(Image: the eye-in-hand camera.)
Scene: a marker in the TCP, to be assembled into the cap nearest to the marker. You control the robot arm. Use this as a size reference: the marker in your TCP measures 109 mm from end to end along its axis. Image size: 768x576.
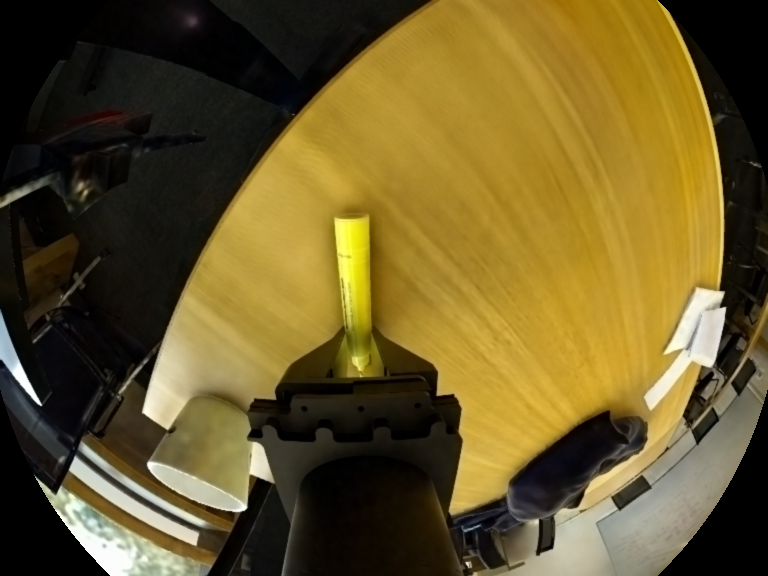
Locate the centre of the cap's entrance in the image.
(370, 370)
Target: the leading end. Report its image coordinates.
(361, 370)
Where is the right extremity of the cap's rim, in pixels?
(379, 369)
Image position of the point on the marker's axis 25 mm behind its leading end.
(359, 343)
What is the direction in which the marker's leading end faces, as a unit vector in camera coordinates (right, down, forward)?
[0.01, 0.89, 0.45]
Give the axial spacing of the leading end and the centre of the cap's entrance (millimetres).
1
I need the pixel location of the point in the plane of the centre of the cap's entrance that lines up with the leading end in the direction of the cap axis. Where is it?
(361, 371)
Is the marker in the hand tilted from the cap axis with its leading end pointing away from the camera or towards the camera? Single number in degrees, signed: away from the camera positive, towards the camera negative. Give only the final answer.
-1
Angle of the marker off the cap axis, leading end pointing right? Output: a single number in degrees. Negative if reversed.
0
